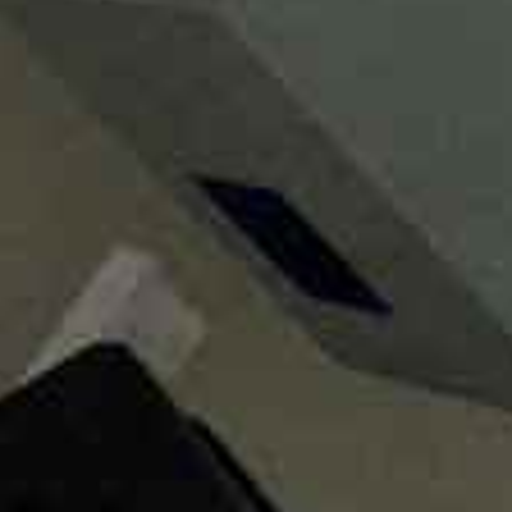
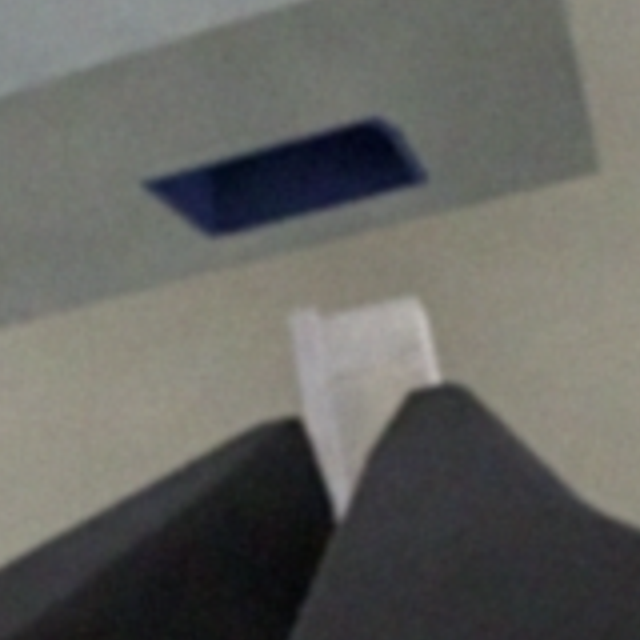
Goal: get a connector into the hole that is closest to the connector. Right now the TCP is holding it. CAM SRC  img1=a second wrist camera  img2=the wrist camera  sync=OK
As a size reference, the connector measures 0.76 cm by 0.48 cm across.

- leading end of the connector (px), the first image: (167, 281)
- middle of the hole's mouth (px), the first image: (292, 245)
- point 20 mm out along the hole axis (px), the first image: (118, 491)
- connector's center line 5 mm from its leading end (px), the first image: (126, 340)
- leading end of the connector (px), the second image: (357, 308)
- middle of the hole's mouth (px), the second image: (291, 182)
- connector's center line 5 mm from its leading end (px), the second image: (372, 386)
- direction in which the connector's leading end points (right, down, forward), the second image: [-0.17, -0.93, 0.32]
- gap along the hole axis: 5 mm
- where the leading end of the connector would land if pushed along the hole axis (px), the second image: (343, 235)
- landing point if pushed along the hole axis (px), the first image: (206, 227)
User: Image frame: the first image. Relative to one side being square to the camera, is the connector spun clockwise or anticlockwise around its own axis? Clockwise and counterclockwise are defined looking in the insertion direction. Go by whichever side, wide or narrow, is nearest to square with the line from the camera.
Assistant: clockwise
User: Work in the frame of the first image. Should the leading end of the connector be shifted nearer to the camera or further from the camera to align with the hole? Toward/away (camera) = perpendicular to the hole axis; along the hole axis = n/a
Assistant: nearer
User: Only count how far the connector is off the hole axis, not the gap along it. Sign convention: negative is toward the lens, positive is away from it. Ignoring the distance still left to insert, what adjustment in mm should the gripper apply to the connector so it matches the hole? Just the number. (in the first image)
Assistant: -9
